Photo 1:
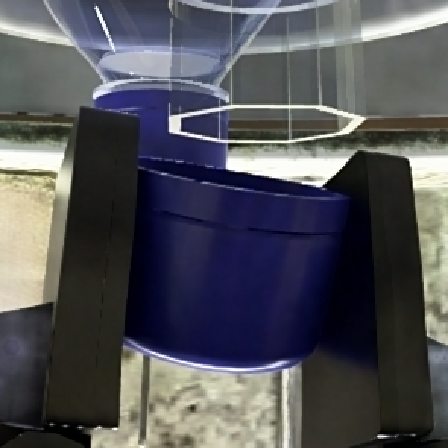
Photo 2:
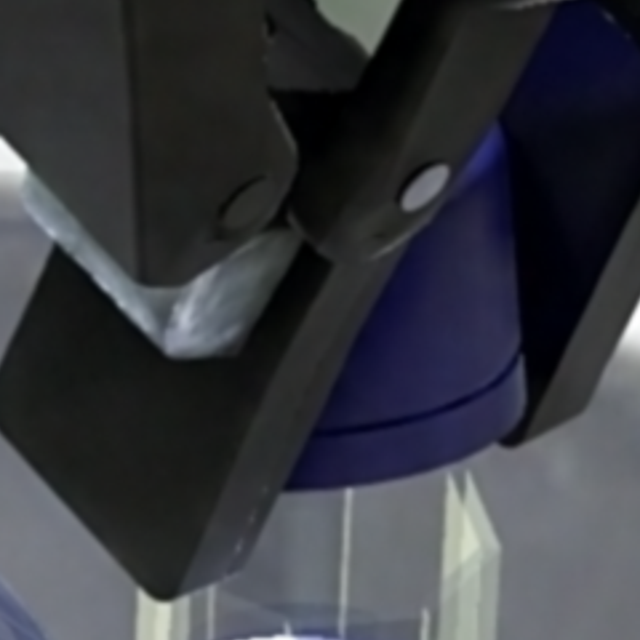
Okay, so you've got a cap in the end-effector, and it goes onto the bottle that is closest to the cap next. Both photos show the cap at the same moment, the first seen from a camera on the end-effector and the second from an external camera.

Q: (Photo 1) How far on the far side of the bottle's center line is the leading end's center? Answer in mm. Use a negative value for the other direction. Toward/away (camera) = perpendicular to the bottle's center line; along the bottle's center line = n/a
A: 3
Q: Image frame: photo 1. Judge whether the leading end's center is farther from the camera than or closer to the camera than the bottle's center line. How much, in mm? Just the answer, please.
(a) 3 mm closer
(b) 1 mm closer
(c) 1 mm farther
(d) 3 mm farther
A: d
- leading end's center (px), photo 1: (231, 177)
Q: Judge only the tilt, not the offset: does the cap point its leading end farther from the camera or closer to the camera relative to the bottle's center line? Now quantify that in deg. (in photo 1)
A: closer, 11°
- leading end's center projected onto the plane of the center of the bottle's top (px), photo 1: (231, 131)
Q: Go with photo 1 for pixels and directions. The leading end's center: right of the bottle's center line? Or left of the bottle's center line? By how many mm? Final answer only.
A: left, 4 mm
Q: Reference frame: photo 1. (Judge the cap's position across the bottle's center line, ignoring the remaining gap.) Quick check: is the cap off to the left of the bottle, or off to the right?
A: It's off to the left.
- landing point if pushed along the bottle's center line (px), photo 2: (303, 481)
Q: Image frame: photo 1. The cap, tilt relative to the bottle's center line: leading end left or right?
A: right
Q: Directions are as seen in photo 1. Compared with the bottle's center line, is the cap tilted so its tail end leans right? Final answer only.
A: no
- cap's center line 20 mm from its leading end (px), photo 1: (203, 321)
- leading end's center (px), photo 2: (307, 412)
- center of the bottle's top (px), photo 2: (320, 525)
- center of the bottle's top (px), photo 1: (264, 126)
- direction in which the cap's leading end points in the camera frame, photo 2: [0.05, 0.93, 0.36]
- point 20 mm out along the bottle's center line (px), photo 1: (264, 282)
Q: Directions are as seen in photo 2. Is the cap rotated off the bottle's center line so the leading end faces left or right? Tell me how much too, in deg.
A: right, 6°
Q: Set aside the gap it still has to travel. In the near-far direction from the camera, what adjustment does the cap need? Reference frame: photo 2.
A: Move it nearer the camera.
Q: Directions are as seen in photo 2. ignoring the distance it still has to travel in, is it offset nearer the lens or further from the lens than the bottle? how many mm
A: further from the lens, 5 mm
